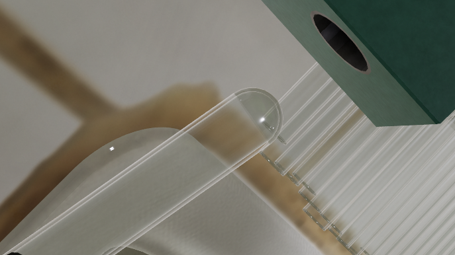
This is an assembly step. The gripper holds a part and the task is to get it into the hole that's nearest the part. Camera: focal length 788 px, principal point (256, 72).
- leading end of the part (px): (277, 100)
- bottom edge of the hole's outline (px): (366, 71)
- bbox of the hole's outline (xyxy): [313, 14, 367, 71]
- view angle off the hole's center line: 75°
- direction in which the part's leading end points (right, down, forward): [0.82, -0.57, 0.07]
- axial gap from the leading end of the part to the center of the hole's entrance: 1.5 cm
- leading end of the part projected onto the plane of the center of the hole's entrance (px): (336, 45)
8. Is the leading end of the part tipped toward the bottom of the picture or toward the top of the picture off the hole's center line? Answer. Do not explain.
down
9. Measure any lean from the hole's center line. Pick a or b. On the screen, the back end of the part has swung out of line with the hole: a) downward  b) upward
b
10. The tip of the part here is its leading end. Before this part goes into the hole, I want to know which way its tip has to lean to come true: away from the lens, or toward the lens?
Away from the lens
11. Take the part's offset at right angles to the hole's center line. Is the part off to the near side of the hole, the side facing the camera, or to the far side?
far
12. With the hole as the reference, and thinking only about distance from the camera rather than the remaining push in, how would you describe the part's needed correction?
Closer to the camera
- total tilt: 9°
